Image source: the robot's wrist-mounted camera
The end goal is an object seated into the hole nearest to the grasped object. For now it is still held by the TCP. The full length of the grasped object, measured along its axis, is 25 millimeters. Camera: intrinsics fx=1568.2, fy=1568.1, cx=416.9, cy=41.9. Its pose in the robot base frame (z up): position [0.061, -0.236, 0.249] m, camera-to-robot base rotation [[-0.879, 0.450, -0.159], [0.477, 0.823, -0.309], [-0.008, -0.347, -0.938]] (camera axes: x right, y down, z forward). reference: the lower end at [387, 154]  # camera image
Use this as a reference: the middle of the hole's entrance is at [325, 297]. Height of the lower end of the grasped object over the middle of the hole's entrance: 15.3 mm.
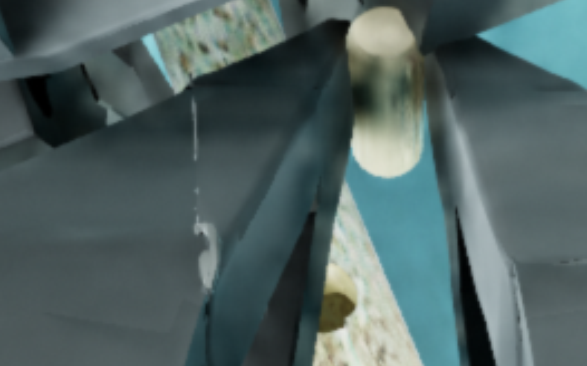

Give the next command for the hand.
Tilt the object's rear end 14.1° down in the image, pivoting on its lower end. Shift the object 8 mm left and 13 mm down in the image. Then push it straight in.
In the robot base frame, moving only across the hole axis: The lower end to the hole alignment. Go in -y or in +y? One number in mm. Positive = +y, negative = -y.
+8
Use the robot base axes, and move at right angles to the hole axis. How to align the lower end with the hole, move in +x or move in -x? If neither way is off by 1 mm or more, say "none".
+x
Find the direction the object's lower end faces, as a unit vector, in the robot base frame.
[0.13, 0.21, -0.97]
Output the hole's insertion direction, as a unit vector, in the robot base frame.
[0.00, 0.00, -1.00]
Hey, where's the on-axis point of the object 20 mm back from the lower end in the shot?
[385, 55]
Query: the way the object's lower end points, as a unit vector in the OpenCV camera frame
[-0.01, 0.57, 0.82]
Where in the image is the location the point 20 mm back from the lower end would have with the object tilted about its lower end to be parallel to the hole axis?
[382, 99]
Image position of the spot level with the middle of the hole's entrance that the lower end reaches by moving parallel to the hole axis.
[390, 189]
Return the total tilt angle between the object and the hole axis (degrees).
14.1°
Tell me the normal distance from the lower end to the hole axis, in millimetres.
15 mm
